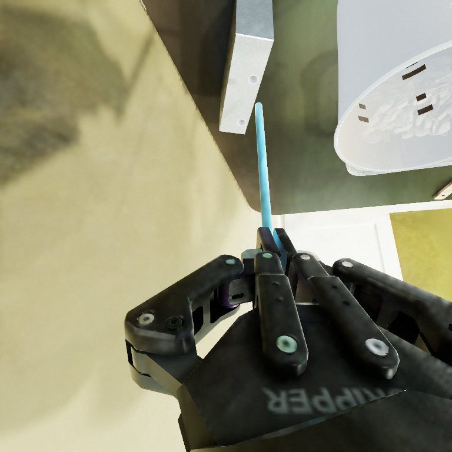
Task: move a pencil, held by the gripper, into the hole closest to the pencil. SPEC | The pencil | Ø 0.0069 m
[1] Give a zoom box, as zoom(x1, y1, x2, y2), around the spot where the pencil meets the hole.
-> zoom(200, 50, 300, 150)
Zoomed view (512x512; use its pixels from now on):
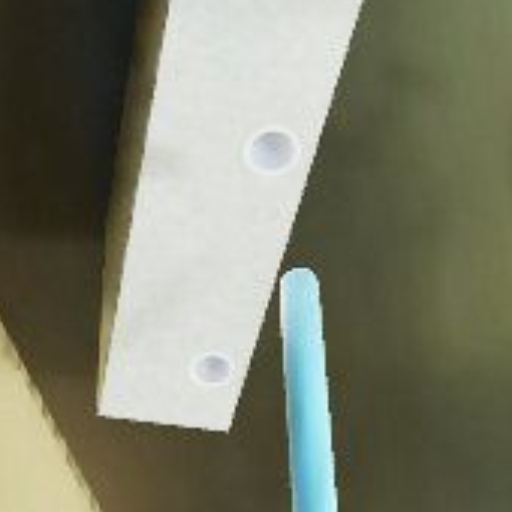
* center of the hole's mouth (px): [272, 151]
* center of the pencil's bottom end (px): [298, 282]
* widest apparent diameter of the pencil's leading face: 39 px
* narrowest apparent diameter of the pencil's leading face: 33 px
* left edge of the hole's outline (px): [249, 153]
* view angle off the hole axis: 40°
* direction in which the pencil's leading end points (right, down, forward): [0.01, -0.88, 0.47]
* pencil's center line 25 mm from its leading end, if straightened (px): [300, 393]
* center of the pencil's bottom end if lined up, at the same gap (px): [273, 264]
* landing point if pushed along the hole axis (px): [296, 170]

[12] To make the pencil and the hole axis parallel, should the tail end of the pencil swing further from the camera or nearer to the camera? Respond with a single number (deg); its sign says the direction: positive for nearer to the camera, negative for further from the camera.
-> -7

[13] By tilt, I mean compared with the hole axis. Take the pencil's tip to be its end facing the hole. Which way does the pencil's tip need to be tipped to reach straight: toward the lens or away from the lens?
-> Toward the lens, by 7°.

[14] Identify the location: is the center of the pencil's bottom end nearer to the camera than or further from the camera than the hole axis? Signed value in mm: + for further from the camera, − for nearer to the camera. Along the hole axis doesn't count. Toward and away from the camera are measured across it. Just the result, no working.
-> 4.5

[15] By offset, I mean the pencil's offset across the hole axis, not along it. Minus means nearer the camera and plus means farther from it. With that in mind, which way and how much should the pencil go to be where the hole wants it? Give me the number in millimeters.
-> -4.5 mm

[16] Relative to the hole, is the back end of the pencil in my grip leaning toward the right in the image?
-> Yes

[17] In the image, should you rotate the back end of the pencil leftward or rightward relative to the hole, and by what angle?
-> Leftward, 2°
